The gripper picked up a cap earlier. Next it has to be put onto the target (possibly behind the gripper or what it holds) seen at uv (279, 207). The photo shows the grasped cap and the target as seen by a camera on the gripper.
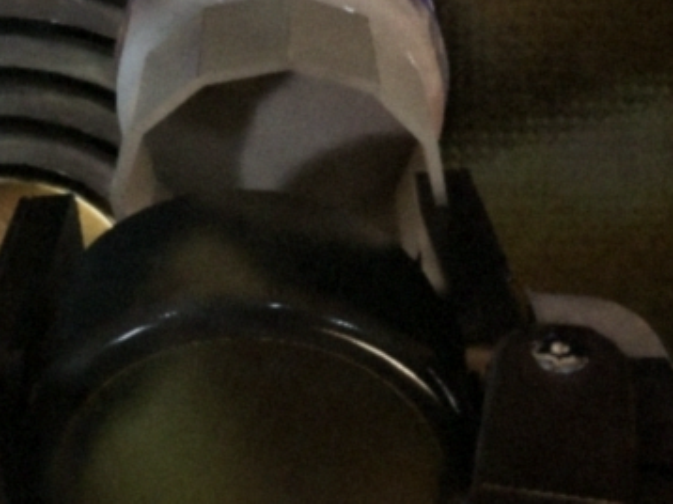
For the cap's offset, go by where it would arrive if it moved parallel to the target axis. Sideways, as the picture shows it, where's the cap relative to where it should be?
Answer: Too far left
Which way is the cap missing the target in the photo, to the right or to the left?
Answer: It's missing it to the left.
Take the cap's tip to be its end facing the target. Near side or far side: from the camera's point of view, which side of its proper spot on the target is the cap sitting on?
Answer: Far side
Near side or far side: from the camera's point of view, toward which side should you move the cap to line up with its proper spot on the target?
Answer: Near side
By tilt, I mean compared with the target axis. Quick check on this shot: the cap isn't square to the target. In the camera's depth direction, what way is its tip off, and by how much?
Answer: Away from the camera, 4°
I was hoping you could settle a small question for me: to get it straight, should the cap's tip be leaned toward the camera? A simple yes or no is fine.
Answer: Yes
